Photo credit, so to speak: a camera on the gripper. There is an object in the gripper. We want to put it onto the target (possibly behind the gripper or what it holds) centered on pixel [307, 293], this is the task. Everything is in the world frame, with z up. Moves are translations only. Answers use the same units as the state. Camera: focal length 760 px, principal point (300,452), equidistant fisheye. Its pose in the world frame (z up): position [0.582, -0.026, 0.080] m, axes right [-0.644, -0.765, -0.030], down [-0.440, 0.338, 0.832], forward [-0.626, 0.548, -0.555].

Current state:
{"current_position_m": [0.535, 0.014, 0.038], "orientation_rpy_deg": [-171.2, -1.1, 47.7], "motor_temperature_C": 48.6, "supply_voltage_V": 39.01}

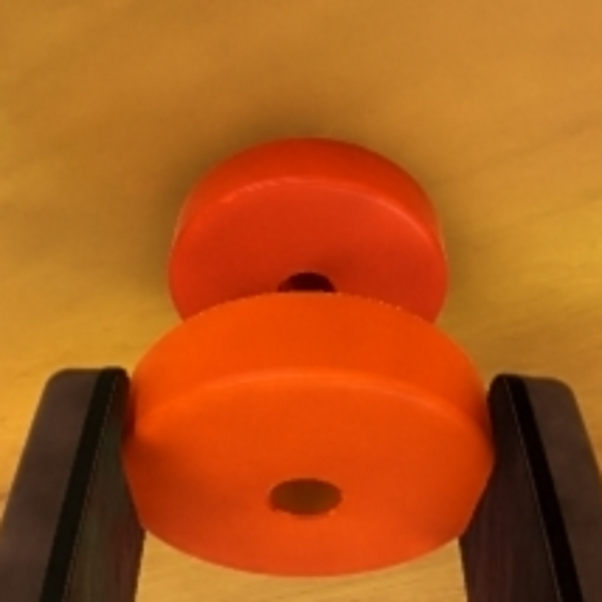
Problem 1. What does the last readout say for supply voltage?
39.01 V
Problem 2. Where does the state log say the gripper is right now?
[0.535, 0.014, 0.038]
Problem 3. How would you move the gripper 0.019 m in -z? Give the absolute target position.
[0.535, 0.014, 0.019]
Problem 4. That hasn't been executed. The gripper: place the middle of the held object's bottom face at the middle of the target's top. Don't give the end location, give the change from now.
[-0.005, 0.005, -0.025]
